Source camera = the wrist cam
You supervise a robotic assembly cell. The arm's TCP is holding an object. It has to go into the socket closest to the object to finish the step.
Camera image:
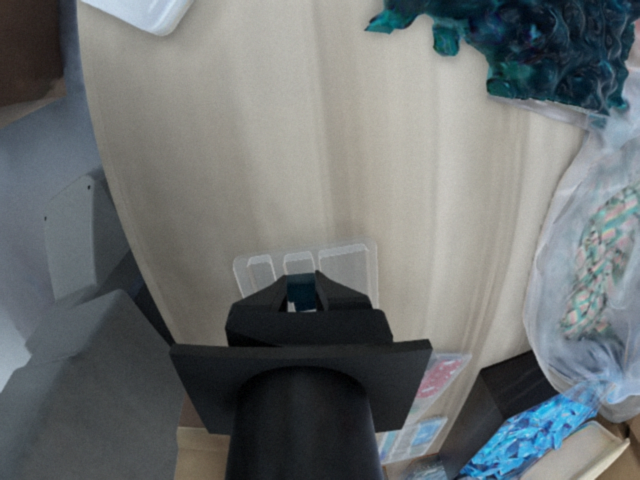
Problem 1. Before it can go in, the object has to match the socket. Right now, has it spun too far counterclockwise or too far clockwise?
clockwise
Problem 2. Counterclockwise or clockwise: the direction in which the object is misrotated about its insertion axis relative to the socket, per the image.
clockwise
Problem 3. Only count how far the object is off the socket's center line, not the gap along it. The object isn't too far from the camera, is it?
Yes, it is.
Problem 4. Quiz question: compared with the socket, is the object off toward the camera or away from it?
Away from it
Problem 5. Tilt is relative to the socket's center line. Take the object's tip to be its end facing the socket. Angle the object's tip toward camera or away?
away
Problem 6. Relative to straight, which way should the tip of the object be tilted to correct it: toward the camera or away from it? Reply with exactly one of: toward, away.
away
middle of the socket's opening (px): (300, 273)
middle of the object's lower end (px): (300, 282)
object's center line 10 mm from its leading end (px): (301, 293)
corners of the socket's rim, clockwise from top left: (282, 262), (313, 257), (317, 284), (288, 288)
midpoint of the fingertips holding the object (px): (301, 280)
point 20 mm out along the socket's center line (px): (302, 290)
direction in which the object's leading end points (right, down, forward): [-0.12, -0.59, 0.80]
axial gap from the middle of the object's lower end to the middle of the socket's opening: 7.9 mm
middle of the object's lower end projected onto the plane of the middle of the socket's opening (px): (300, 276)
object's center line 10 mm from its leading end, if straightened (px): (301, 291)
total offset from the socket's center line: 2.3 mm
